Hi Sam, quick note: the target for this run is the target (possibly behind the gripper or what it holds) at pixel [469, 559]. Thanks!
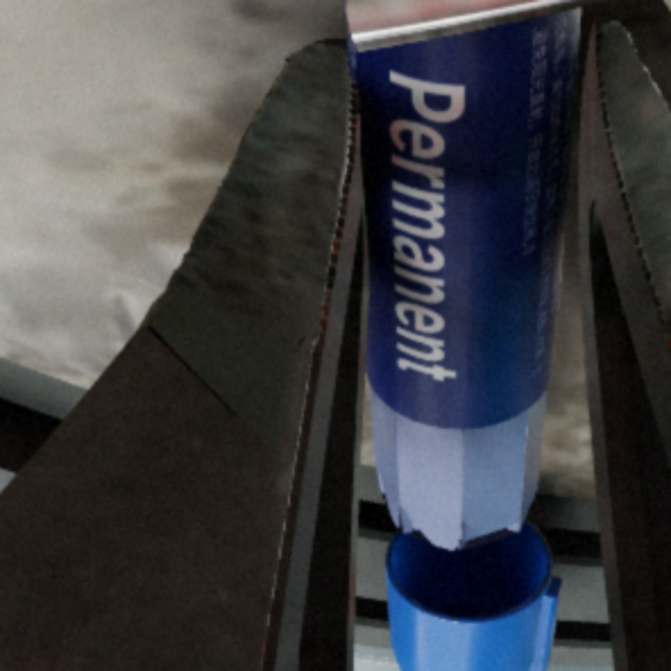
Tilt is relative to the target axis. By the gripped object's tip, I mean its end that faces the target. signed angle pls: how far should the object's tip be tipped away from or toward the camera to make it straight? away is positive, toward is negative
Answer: -3°
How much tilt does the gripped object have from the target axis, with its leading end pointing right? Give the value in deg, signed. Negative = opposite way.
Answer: 1
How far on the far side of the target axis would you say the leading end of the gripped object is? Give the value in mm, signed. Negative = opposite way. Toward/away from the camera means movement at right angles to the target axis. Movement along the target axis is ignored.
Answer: 1.6
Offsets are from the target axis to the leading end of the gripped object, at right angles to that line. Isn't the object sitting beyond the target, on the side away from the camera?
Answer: Yes
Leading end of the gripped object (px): [458, 492]
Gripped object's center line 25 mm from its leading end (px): [460, 375]
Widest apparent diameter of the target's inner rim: 154 px
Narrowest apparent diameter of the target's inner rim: 110 px
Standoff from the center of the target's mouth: 14.2 mm
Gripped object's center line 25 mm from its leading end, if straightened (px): [463, 366]
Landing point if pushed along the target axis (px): [456, 549]
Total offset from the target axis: 2.2 mm
